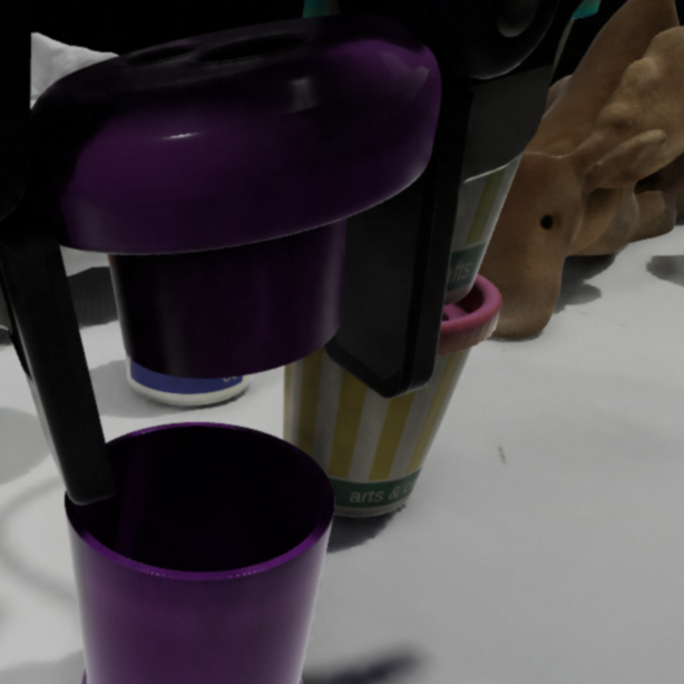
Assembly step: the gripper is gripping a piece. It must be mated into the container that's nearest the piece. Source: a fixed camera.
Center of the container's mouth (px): [197, 488]
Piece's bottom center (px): [229, 324]
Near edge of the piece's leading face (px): [228, 377]
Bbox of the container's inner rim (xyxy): [74, 426, 324, 570]
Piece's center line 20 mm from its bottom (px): [217, 158]
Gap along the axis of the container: 26.1 mm
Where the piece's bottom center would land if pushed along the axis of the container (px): [219, 484]
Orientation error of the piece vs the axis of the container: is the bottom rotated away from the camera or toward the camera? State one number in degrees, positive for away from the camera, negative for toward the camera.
2.2
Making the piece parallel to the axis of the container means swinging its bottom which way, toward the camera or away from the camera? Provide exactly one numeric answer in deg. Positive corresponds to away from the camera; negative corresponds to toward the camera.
-2.2
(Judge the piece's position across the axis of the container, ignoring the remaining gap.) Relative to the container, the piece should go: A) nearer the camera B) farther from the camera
A
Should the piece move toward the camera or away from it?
toward
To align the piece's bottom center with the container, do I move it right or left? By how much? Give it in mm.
3.6 mm left
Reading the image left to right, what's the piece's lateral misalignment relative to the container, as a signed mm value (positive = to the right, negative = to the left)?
+3.6 mm
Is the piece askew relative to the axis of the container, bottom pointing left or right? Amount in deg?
6.9 deg right
